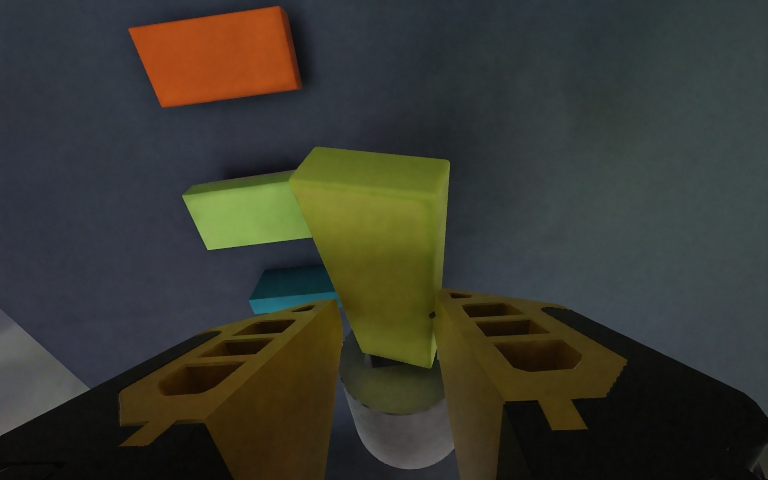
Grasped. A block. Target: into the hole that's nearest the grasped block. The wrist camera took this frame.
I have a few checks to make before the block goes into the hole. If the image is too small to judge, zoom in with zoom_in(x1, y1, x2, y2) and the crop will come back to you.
zoom_in(220, 30, 640, 450)
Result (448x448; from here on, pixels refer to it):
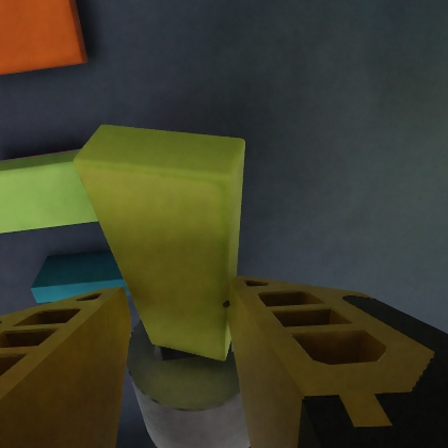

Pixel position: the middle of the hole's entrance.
(193, 342)

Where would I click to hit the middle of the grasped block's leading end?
(191, 338)

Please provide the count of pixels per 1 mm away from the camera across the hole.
1.9

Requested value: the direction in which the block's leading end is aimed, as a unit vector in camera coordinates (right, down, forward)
[0.11, 0.64, 0.76]

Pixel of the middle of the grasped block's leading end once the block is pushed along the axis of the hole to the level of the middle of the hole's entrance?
(193, 351)

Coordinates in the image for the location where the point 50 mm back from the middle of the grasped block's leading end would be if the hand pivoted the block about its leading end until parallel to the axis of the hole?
(176, 234)

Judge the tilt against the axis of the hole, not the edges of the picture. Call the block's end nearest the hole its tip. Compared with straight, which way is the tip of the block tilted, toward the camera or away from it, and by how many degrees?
Away from the camera, 19°

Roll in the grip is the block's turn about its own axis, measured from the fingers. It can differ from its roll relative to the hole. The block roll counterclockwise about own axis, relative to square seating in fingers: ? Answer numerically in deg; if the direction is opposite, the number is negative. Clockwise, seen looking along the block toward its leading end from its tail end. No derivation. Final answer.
-19

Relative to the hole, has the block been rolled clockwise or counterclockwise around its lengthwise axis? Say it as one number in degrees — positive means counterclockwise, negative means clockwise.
-20

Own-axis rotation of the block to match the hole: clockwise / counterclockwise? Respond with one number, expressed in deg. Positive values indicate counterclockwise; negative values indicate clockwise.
20

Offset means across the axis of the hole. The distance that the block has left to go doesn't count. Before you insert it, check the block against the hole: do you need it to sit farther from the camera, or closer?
Farther

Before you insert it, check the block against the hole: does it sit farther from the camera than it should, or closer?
Closer
